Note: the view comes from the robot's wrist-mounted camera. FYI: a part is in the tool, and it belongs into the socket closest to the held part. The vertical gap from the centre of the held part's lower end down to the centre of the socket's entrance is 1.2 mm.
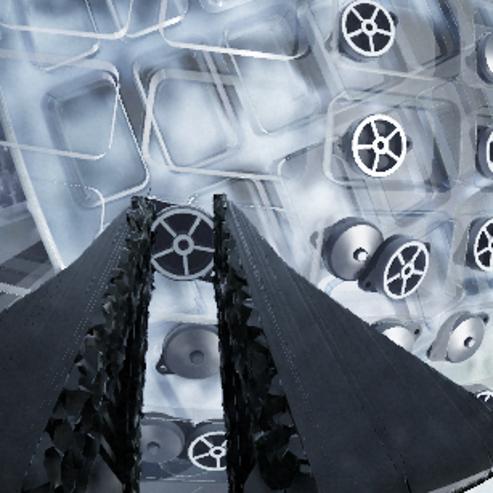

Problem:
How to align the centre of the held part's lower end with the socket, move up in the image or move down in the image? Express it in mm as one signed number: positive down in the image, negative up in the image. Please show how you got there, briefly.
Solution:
Leading end at (183,240), socket at (212,253)
Gap along the axis ≈ 1.2 mm
Pushed straight in, it lands at (183,239)
Its miss has a component of 14.1 px up in the image
Scale that way ≈ 3.77 px/mm
Offset = 14.1 / 3.77 = 3.7 mm
=> 3.7

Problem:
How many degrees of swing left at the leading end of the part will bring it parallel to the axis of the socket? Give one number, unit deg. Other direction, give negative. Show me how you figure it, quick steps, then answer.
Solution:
Leading end at (183,240)
10 mm back along its center line: (183,247)
If it were straight, that would be at (184,249)
The difference has a component of 0.5 px left
At about 4.43 px/mm, that's 0.5 / 4.43 = 0.1 mm
Its rear end leans asin(0.1 / 10) = 1° that way, so its leading end points right
=> 1
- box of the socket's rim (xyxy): [125, 193, 298, 304]
